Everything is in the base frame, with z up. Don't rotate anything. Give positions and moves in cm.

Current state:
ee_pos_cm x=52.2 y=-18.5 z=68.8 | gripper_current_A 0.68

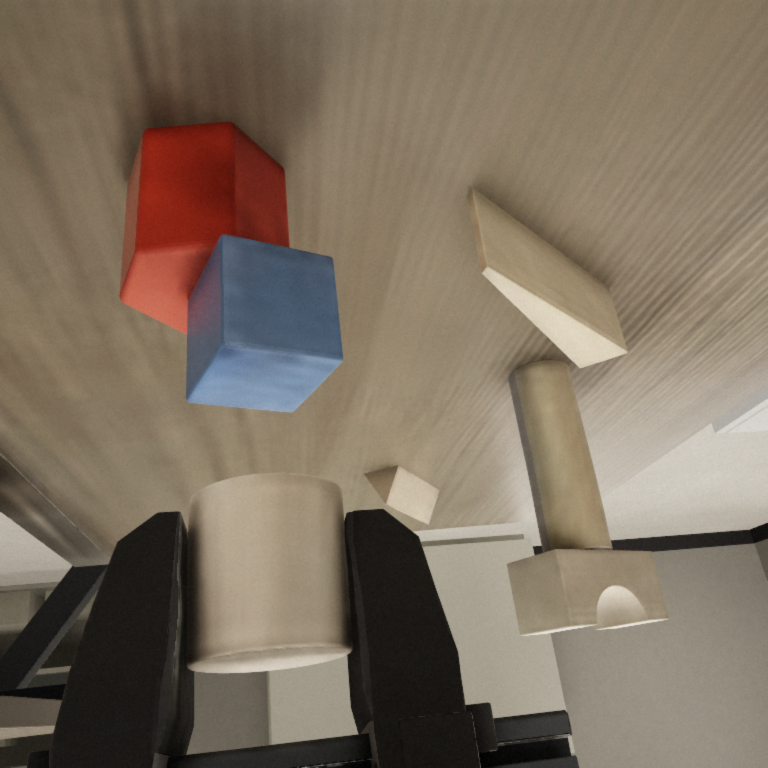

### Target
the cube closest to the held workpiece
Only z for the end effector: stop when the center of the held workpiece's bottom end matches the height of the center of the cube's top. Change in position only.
x=0.0 y=0.0 z=-3.2

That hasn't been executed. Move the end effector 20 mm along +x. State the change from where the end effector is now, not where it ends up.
x=2.0 y=0.0 z=0.0
